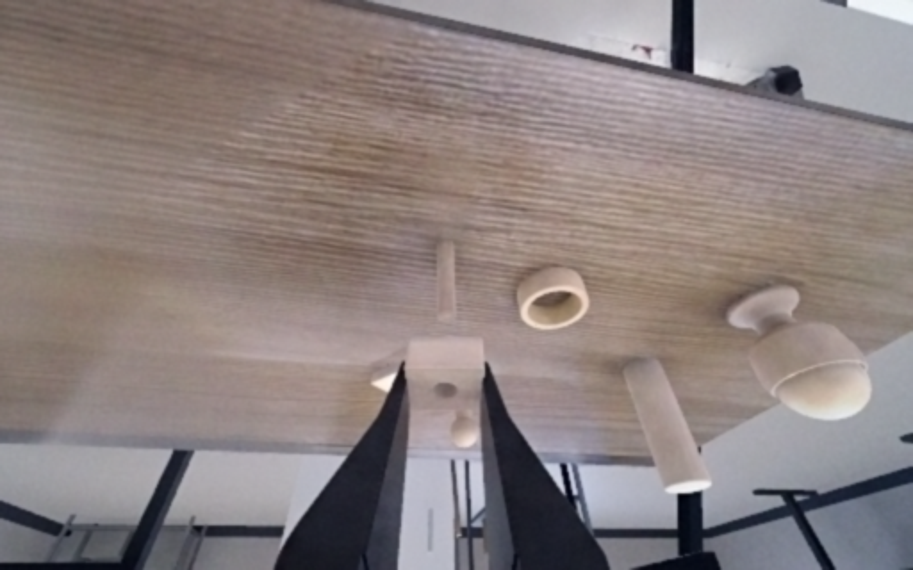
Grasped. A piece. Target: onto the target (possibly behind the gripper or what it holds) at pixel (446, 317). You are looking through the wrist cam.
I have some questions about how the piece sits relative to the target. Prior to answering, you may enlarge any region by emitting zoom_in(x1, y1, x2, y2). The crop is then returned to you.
zoom_in(350, 260, 530, 440)
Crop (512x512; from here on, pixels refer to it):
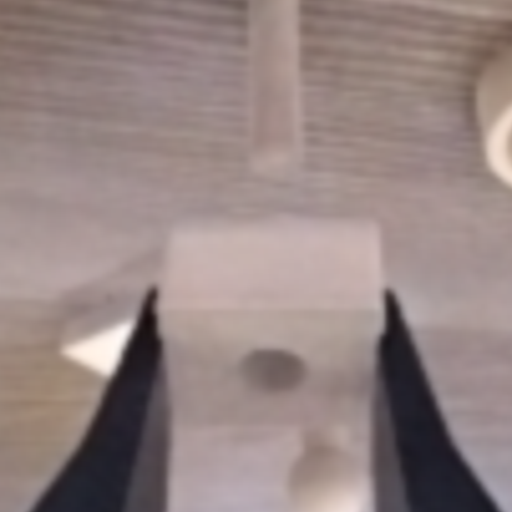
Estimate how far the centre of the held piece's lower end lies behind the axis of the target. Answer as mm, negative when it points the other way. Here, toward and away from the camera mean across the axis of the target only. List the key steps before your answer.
Leading end at (272, 281), target at (275, 162)
Gap along the axis ≈ 20.5 mm
Pushed straight on, it lands at (271, 171)
Its miss has a component of 9.2 px away from the viewer
Scale that way ≈ 3.83 px/mm
Offset = 9.2 / 3.83 = 2.4 mm
Answer: 2.4
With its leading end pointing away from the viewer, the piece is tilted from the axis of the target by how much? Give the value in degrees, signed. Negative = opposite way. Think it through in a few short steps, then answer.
If it were straight, the piece would be seen about 58° from end-on
It's seen about 51° from end-on
Its rear end leans 58 - 51 = 7° toward the viewer, so its leading end points away from the viewer
Answer: 7
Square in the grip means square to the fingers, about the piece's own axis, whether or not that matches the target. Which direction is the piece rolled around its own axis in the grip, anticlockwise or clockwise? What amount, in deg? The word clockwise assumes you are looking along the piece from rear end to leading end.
0°
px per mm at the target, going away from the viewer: 3.9
